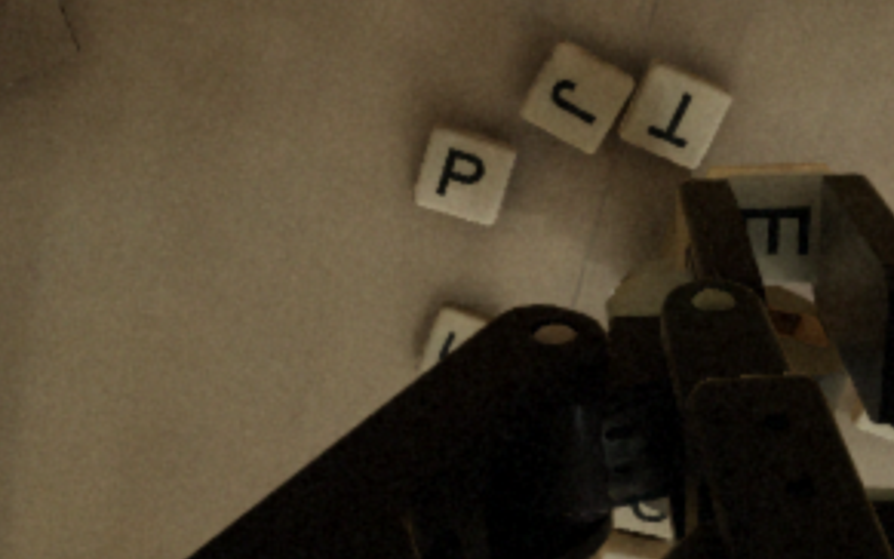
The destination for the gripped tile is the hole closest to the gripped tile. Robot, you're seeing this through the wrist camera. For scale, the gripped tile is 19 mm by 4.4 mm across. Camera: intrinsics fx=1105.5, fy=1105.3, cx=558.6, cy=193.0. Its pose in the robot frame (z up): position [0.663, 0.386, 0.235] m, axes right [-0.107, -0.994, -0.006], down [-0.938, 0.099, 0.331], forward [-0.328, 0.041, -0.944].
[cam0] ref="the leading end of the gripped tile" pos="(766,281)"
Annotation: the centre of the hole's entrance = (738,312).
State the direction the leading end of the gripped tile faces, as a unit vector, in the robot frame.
[-1.00, 0.07, -0.03]
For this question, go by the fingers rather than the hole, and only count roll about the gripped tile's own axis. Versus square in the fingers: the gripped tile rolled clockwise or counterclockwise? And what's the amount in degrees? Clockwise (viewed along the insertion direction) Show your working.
Across its leading end, its midline runs from (705,283) to (826,280)
Square in the fingers, that would run from (706,283) to (826,279)
So it's rolled about 2° clockwise
Final answer: 2 deg clockwise
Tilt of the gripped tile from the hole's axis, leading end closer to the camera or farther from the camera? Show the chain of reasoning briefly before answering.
If it were straight, the gripped tile would be seen about 70° from end-on
It's seen about 64° from end-on
Its back end leans 70 - 64 = 6° closer to the camera, so its leading end points farther from the camera
Final answer: farther
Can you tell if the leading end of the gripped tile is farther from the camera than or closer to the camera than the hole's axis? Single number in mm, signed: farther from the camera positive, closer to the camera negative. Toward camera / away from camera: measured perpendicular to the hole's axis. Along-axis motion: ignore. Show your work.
Leading end at (766,281), hole at (738,312)
Gap along the axis ≈ 10.6 mm
Pushed straight in, it lands at (746,340)
Its miss has a component of 23.8 px closer to the camera
Scale that way ≈ 2.33 px/mm
Offset = 23.8 / 2.33 = 10.2 mm
Final answer: -10.2
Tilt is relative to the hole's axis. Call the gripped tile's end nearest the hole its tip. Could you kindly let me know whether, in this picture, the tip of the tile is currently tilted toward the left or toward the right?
The tip is tilted toward the right.
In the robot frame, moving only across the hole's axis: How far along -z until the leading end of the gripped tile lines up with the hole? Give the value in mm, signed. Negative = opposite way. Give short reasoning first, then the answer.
Move right ≈ -2.6 mm, along [-0.33, -0.90, 0.28]
Move farther from the camera ≈ 10.2 mm, along [-0.10, -0.26, -0.96]
z: -2.6 × 0.28 + 10.2 × -0.96 = -10.5 mm
Final answer: 10.5
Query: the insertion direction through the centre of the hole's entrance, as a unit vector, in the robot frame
[-0.94, 0.35, 0.00]
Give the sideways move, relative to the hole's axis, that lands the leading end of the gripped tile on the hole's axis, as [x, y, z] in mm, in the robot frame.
[-0.1, -0.3, -10.5]
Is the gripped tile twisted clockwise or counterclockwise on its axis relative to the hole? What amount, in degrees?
0 deg
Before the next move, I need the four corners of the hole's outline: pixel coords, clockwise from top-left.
(666,284), (801,315), (813,341), (671,308)
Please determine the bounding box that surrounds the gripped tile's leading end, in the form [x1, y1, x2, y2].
[705, 274, 826, 288]
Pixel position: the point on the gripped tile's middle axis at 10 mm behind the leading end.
(768,223)
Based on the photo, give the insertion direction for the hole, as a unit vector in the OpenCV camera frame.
[-0.24, 0.91, 0.32]
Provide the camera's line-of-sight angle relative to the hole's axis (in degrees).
68
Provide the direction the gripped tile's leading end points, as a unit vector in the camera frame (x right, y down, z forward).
[0.04, 0.93, 0.36]
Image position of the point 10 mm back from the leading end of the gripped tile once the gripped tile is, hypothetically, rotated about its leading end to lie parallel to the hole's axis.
(785,224)
